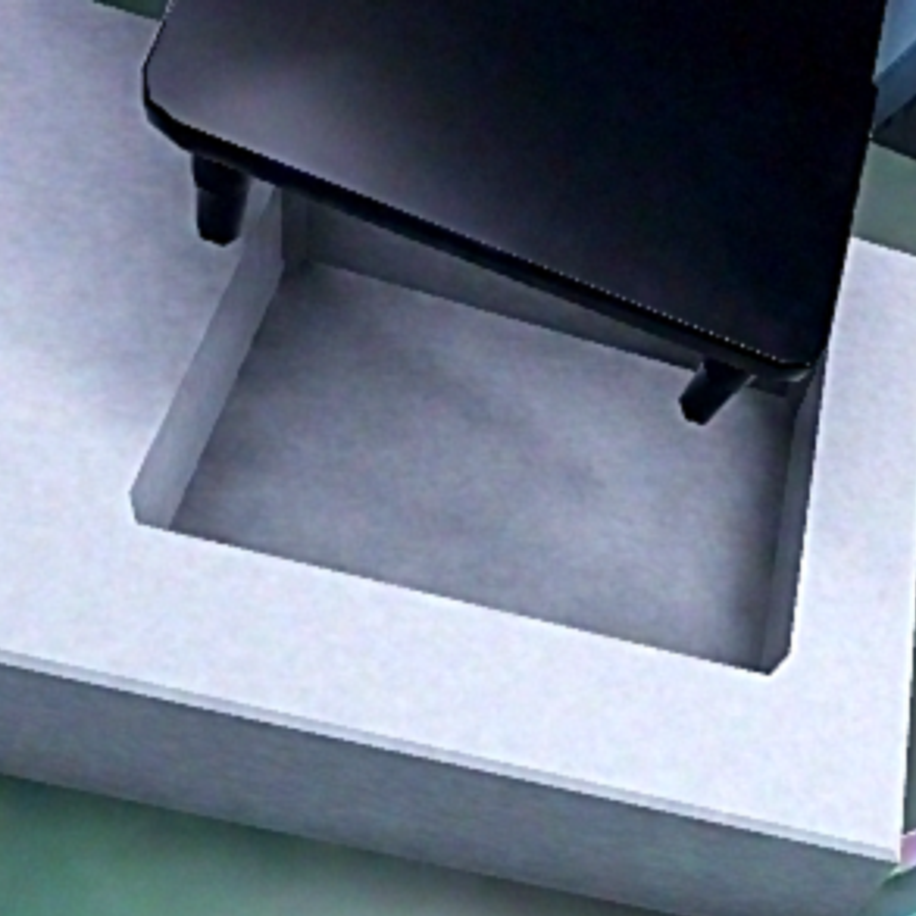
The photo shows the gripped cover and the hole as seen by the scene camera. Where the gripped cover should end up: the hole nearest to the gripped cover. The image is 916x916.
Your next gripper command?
Tilt the gripped cover's back end 7 deg left and 14 deg away from the camera, pivoting on its bottom. Shift the gripped cover 3.2 mm right and 16.1 mm towards the camera. Then push it straight in.
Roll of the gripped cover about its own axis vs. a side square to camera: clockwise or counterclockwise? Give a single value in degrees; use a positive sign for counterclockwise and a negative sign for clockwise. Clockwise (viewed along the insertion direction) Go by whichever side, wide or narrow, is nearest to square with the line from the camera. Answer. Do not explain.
+2
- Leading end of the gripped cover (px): [518, 170]
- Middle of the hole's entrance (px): [524, 404]
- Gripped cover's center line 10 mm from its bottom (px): [549, 87]
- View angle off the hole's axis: 42 deg
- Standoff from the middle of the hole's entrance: 8.3 mm
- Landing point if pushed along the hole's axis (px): [506, 251]
